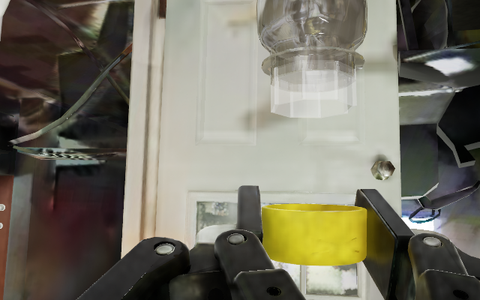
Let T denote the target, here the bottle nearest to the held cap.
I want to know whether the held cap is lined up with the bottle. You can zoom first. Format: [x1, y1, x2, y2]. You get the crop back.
[180, 40, 440, 300]
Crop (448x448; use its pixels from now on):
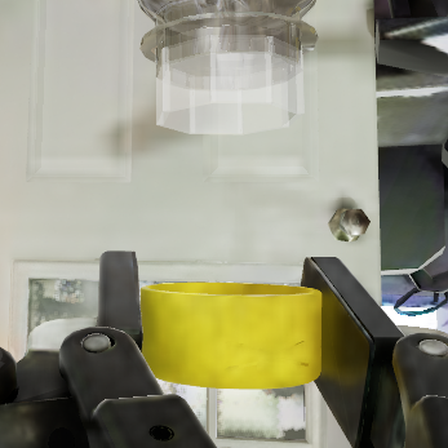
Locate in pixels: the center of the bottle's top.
(228, 120)
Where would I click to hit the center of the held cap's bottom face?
(229, 288)
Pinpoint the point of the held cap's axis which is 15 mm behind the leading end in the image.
(229, 367)
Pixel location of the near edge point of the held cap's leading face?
(229, 295)
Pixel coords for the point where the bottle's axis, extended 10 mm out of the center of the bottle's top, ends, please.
(228, 170)
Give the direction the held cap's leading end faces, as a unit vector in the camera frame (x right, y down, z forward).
[0.01, -1.00, 0.05]
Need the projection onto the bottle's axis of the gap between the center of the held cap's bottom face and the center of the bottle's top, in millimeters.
32.8 mm
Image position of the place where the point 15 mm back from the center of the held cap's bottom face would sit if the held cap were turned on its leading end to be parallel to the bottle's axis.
(229, 368)
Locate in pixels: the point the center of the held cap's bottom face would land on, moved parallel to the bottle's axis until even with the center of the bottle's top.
(228, 122)
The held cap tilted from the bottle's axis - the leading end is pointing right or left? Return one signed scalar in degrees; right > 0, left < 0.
1
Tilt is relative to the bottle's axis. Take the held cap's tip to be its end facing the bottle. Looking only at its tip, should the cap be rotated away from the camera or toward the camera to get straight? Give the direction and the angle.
Away from the camera, 6°
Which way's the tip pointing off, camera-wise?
Toward the camera.
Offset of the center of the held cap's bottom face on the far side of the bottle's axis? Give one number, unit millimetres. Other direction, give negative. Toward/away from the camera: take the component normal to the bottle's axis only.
1.6
